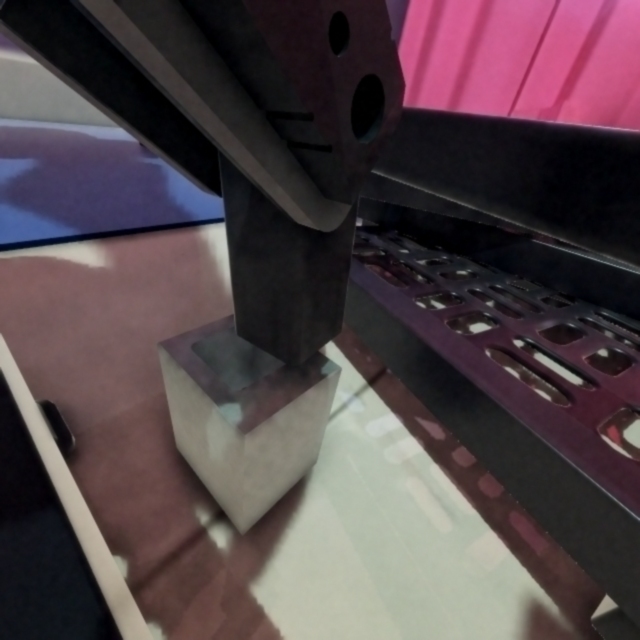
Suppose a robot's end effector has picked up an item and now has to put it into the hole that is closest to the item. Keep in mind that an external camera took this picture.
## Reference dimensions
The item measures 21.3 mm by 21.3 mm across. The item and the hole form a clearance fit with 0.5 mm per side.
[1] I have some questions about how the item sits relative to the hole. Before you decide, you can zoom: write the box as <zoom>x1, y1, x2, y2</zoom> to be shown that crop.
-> <zoom>160, 160, 440, 440</zoom>
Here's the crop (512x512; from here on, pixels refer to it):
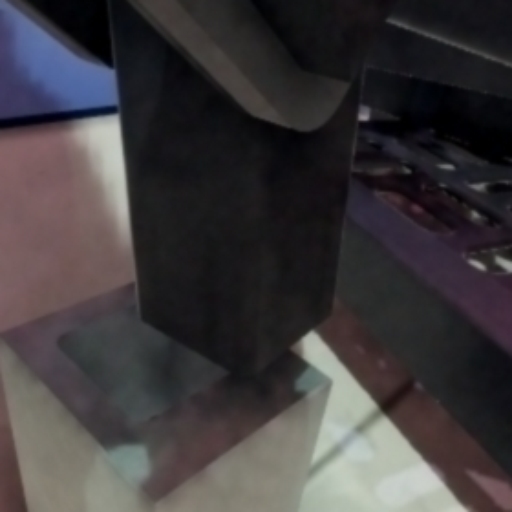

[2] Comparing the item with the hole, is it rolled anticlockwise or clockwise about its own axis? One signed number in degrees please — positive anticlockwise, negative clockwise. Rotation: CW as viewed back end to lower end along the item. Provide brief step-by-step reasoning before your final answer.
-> Across its lower end, its midline runs from [186, 287] to [297, 343]
Matched to the hole, that would run from [191, 285] to [292, 346]
So it's rolled about 5° anticlockwise
Answer: 5

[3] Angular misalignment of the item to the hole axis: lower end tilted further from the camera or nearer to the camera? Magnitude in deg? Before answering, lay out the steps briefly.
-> If it were straight, the item would be seen about 53° from end-on
It's seen about 55° from end-on
Its back end leans 55 - 53 = 2° further from the camera, so its lower end points nearer to the camera
Answer: nearer, 2 deg

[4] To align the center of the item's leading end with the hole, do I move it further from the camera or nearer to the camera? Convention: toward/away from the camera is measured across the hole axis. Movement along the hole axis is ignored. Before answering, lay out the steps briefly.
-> Lower end at [238, 313], hole at [156, 348]
Gap along the axis ≈ 8.9 mm
Pushed straight in, it lands at [232, 359]
Its miss has a component of 7.4 px nearer to the camera
Scale that way ≈ 4.32 px/mm
Offset = 7.4 / 4.32 = 1.7 mm
Answer: further

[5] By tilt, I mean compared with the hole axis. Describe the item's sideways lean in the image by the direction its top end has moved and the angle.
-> Left, 5°

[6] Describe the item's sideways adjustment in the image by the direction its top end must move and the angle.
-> Right, 5°

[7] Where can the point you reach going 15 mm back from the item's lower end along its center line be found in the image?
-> [240, 220]

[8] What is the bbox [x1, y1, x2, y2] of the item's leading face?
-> [131, 263, 338, 383]

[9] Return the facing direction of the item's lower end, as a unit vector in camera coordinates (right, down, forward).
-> [-0.07, 0.84, 0.53]

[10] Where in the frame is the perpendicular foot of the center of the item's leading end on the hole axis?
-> [157, 301]

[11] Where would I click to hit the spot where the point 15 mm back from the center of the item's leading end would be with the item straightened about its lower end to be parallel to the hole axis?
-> [249, 223]
